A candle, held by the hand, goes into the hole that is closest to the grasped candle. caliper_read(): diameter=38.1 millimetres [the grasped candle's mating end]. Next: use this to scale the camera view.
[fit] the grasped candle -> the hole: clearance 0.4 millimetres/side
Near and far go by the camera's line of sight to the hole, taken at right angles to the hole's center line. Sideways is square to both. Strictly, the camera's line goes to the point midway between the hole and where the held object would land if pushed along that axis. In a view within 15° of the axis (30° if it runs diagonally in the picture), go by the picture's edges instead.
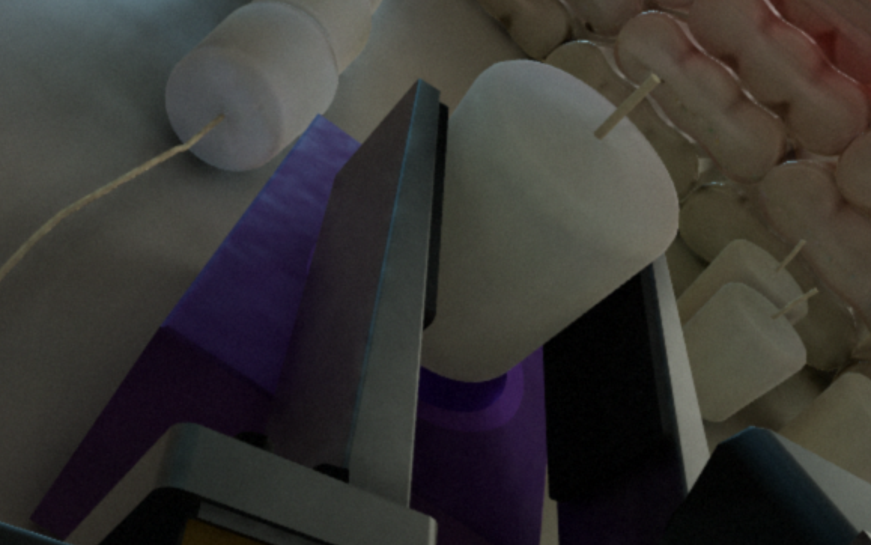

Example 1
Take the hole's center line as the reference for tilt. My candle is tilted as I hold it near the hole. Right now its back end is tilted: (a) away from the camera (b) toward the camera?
b
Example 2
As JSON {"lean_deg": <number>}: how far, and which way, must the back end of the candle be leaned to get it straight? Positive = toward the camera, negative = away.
{"lean_deg": -8}
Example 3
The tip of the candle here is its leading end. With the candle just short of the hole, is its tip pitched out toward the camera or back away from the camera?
Back away from the camera
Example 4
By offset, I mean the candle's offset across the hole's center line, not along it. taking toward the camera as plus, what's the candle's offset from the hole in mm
-1.9 mm
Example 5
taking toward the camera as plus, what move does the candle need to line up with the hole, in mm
+1.9 mm
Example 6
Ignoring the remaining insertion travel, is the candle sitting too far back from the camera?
Yes.
